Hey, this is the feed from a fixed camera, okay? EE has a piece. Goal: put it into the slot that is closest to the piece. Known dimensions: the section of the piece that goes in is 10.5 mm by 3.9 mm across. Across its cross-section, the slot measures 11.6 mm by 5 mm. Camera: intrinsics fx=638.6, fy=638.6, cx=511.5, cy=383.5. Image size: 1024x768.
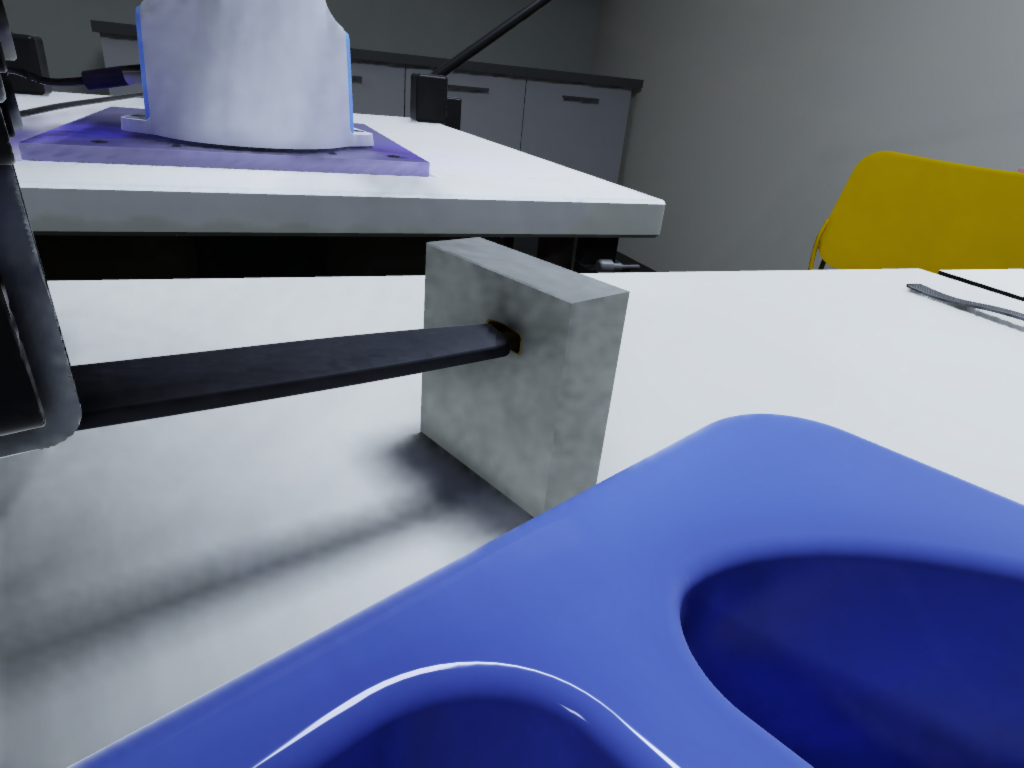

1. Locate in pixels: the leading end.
(501, 338)
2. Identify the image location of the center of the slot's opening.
(503, 335)
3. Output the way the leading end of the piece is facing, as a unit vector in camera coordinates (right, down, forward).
[0.79, -0.15, 0.59]
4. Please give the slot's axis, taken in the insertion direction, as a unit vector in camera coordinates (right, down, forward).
[0.75, -0.22, 0.62]
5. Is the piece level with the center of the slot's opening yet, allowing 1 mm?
yes
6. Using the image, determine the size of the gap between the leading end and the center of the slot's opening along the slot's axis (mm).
1
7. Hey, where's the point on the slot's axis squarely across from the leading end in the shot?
(500, 336)
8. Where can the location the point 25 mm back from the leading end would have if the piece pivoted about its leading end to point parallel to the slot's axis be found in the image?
(408, 359)
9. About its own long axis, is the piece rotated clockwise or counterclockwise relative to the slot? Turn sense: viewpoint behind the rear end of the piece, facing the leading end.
clockwise
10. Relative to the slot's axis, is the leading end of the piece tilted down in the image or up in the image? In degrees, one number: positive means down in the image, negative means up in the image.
5
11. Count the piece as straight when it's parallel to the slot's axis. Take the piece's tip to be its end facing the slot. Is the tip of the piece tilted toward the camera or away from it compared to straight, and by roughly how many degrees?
Toward the camera, 2°
